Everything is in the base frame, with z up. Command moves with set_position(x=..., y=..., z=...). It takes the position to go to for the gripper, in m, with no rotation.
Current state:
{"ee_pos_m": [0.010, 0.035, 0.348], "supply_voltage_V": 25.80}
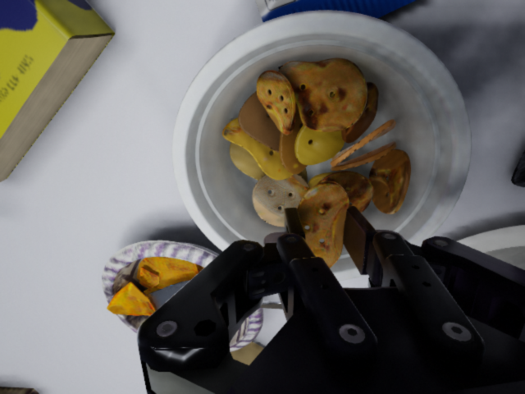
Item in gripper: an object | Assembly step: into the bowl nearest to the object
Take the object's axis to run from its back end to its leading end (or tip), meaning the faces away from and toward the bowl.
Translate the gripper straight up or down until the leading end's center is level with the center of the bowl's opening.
set_position(x=0.010, y=0.035, z=0.344)
